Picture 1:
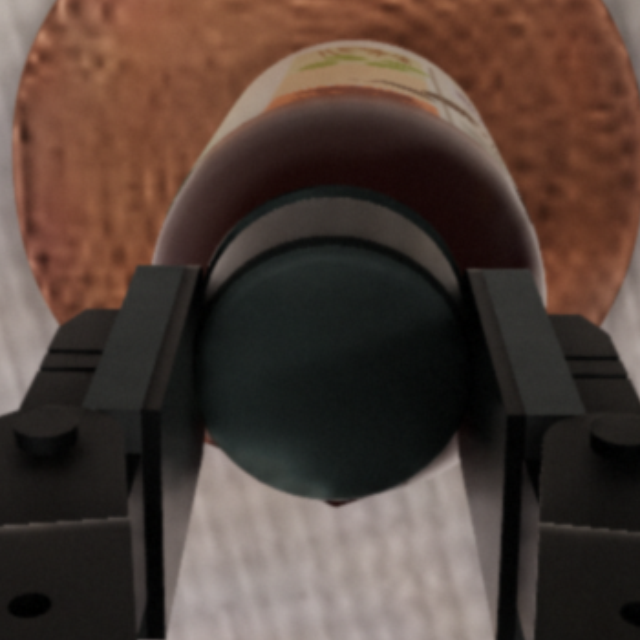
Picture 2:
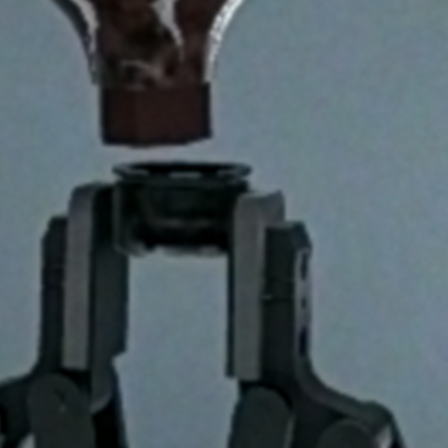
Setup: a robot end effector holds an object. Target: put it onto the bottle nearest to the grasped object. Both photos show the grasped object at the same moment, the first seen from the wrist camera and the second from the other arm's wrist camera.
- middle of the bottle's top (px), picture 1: (339, 411)
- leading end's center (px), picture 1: (333, 311)
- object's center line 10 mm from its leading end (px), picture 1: (332, 346)
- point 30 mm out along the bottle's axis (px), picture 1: (333, 509)
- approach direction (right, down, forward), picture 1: [0.05, -0.14, 0.99]
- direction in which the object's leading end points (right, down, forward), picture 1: [0.03, -0.26, 0.97]
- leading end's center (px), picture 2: (182, 167)
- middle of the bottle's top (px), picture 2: (156, 137)
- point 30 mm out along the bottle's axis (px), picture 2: (162, 278)
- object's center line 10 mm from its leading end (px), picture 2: (181, 213)
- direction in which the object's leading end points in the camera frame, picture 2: [0.02, -1.00, -0.07]
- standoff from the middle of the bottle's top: 9.4 mm
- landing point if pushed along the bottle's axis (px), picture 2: (180, 123)
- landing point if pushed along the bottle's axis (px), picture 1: (335, 291)

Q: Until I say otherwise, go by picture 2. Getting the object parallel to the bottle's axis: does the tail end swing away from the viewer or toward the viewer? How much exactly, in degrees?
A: away, 5.9 degrees

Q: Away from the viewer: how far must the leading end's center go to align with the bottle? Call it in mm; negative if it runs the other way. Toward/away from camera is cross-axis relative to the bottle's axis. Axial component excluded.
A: -13.8

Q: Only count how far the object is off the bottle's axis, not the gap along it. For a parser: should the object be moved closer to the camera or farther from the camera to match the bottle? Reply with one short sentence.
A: It should be moved closer to the camera.

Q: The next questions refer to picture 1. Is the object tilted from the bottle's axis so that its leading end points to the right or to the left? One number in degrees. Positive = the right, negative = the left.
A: -1.4

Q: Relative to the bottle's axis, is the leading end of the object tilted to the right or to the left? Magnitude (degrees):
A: left, 1.4 degrees
